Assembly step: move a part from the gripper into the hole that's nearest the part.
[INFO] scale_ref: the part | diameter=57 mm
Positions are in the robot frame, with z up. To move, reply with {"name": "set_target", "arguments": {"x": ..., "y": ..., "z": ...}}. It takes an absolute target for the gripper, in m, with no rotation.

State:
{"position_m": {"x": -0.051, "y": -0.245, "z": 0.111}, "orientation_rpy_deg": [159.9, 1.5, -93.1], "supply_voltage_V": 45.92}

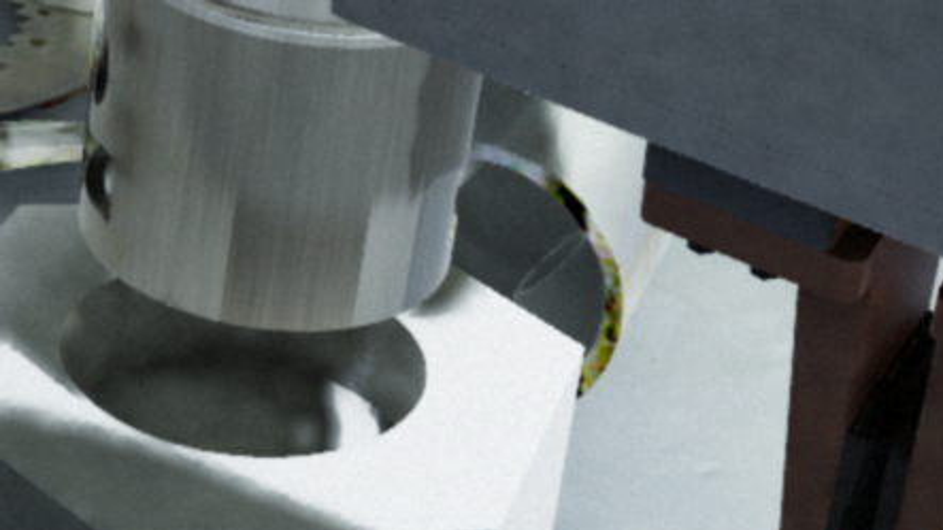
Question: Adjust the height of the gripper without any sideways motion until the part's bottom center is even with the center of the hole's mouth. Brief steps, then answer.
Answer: Now at {"x": -0.051, "y": -0.245, "z": 0.111}
Move by {"x": 0.000, "y": 0.000, "z": -0.024}
x: -0.051 + 0.000 = -0.051
y: -0.245 + 0.000 = -0.245
z: 0.111 - 0.024 = 0.087
Answer: {"name": "set_target", "arguments": {"x": -0.051, "y": -0.245, "z": 0.087}}
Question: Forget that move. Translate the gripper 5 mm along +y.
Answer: {"name": "set_target", "arguments": {"x": -0.051, "y": -0.240, "z": 0.111}}
